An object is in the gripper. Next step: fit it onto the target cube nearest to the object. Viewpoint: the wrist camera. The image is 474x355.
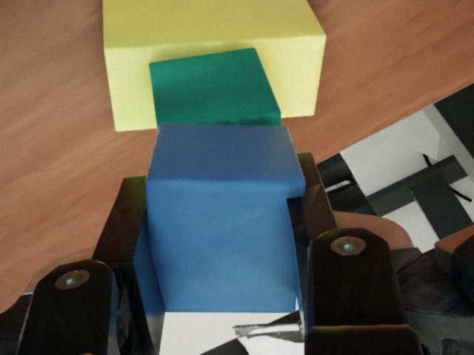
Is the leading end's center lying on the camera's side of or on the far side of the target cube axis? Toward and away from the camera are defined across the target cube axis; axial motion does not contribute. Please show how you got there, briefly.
Leading end at (223, 183), target cube at (224, 166)
Gap along the axis ≈ 8.1 mm
Pushed straight on, it lands at (217, 161)
Its miss has a component of 6.9 px towards the camera
Scale that way ≈ 3.0 px/mm
Offset = 6.9 / 3.0 = 2.3 mm
Answer: camera's side

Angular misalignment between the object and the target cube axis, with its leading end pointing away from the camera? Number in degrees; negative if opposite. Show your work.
If it were straight, the object would be seen about 44° from end-on
It's seen about 26° from end-on
Its tail end leans 44 - 26 = 18° towards the camera, so its leading end points away from the camera
Answer: 18

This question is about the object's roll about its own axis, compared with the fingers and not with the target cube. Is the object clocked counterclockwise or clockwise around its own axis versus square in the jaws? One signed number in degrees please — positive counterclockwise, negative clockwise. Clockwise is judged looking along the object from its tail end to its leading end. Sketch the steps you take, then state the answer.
Across its leading end, its midline runs from (161, 183) to (284, 184)
Square in the fingers, that would run from (162, 191) to (284, 175)
So it's rolled about 9° clockwise
Answer: -9

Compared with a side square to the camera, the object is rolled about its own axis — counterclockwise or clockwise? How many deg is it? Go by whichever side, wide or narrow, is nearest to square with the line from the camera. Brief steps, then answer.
Across its leading end, its midline runs from (161, 183) to (284, 184)
Square to the camera, that would run from (161, 184) to (284, 182)
So it's rolled about 2° clockwise
Answer: clockwise, 2°

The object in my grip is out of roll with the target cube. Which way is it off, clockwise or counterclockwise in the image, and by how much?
Clockwise, by 7°.

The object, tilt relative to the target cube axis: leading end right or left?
right

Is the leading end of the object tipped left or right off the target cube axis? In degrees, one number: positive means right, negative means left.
5

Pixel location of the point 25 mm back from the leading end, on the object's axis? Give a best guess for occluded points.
(224, 240)

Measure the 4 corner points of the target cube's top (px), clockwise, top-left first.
(156, 130), (282, 110), (282, 197), (173, 216)

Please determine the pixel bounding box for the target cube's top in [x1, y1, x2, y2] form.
[156, 110, 282, 216]

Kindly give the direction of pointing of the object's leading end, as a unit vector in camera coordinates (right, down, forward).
[-0.03, -0.43, 0.90]

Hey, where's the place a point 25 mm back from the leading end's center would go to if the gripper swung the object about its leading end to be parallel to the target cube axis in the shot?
(243, 267)
